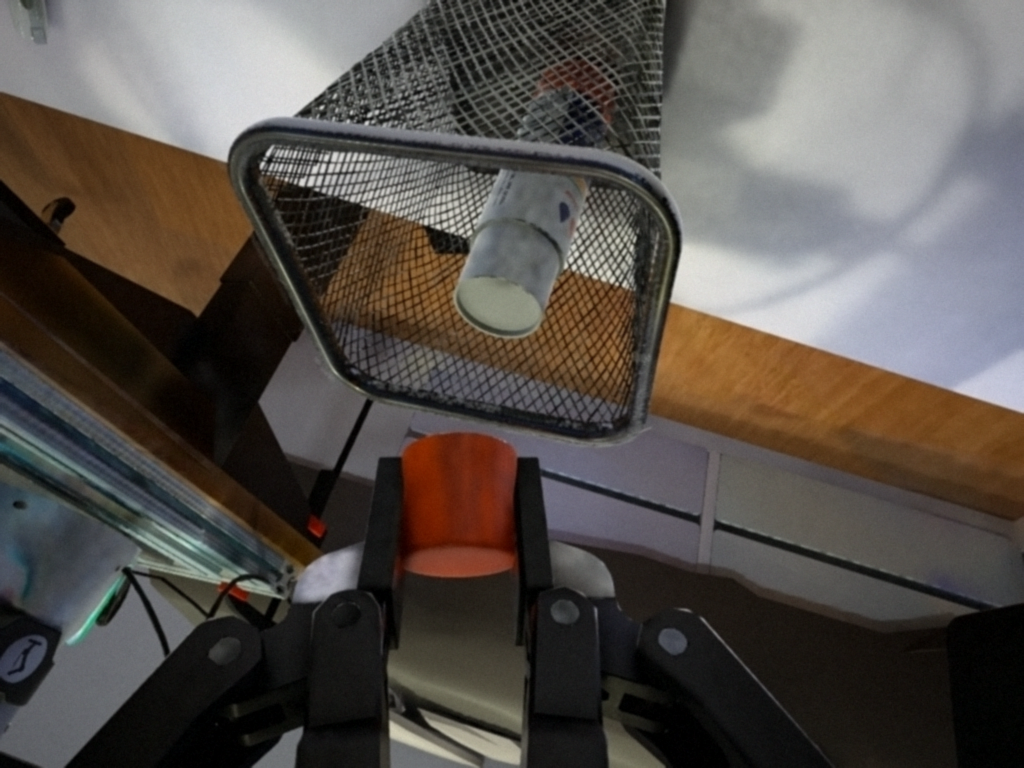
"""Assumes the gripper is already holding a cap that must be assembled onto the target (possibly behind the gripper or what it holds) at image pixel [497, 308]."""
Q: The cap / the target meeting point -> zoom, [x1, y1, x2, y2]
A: [220, 230, 630, 640]
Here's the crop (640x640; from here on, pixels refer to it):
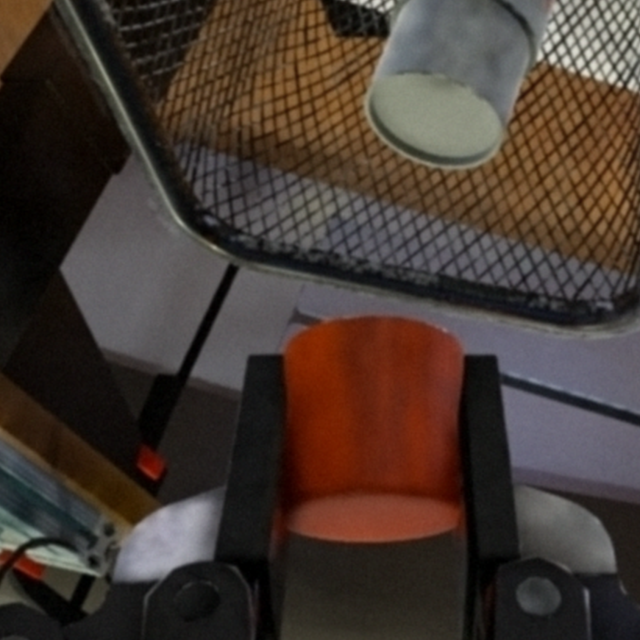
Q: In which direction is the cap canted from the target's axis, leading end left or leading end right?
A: Left
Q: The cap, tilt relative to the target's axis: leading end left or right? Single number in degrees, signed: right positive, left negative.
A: -17.4
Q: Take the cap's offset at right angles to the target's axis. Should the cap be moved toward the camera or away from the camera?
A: toward the camera
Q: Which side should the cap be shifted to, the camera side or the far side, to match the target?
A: The camera side, 9.9 mm.
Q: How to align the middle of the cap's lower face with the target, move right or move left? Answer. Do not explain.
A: Left
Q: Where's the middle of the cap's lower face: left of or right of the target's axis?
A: Right
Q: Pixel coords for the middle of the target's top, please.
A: [432, 122]
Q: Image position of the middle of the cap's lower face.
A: [374, 354]
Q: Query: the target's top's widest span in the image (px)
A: 145 px
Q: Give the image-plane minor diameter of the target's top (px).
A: 90 px
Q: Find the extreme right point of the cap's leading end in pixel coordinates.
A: [461, 360]
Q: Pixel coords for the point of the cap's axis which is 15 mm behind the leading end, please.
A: [373, 449]
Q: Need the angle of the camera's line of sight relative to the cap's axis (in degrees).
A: 65.9°
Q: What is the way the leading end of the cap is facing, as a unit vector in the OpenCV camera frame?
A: [-0.03, -0.86, 0.51]
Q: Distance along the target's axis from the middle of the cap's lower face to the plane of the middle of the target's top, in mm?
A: 38.5 mm
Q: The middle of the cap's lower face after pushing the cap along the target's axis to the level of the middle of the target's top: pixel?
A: [442, 163]
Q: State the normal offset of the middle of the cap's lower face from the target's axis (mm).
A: 10.6 mm
